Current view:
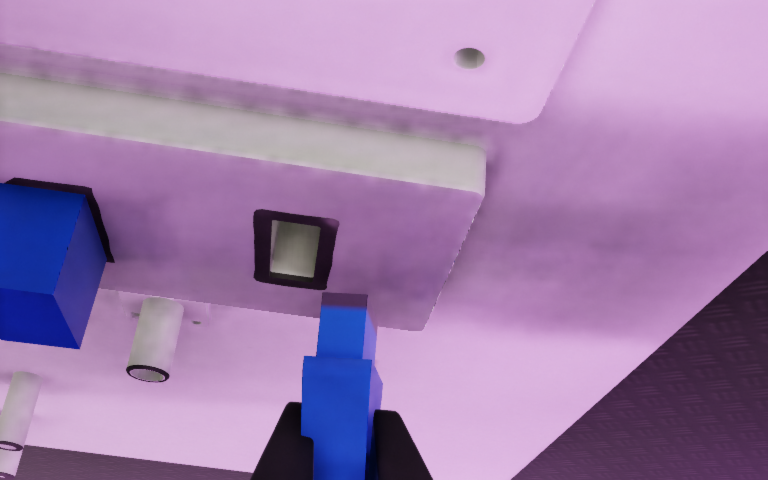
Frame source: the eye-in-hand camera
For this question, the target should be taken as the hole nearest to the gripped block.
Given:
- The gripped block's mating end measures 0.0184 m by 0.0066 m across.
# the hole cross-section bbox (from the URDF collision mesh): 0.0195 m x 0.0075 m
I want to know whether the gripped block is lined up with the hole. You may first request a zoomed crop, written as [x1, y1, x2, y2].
[190, 100, 570, 480]
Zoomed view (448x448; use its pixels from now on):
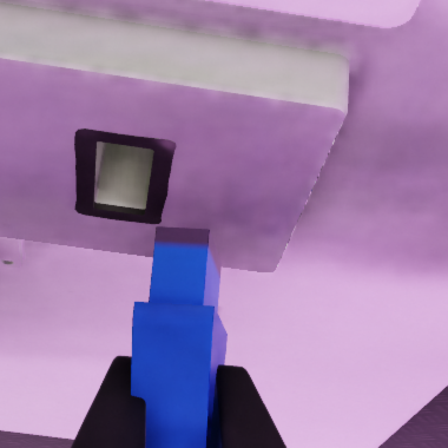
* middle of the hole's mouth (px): (121, 180)
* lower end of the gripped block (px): (190, 245)
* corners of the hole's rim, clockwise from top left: (95, 140), (155, 149), (145, 216), (92, 208)
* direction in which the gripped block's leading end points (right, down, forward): [0.07, -0.95, 0.31]
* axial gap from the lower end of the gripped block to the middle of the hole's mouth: 8.2 mm
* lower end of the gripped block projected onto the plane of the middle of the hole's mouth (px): (197, 190)
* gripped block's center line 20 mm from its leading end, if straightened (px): (173, 396)
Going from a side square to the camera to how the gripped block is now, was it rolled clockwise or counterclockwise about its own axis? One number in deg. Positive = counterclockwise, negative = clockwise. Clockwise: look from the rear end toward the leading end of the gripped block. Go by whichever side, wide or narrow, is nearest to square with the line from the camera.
7
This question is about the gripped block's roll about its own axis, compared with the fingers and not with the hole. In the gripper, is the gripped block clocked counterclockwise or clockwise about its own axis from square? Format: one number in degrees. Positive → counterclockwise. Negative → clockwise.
14
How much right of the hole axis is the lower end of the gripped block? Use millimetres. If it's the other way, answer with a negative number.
10.1
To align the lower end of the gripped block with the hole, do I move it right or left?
left
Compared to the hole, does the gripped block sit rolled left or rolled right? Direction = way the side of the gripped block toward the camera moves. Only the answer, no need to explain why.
left
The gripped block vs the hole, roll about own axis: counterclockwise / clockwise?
counterclockwise
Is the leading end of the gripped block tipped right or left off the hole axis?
left
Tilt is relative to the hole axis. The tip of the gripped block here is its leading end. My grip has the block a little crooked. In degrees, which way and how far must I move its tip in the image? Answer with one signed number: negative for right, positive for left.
-2°
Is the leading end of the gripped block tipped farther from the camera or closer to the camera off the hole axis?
closer
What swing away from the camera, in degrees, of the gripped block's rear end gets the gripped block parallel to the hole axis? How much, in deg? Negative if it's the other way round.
-11
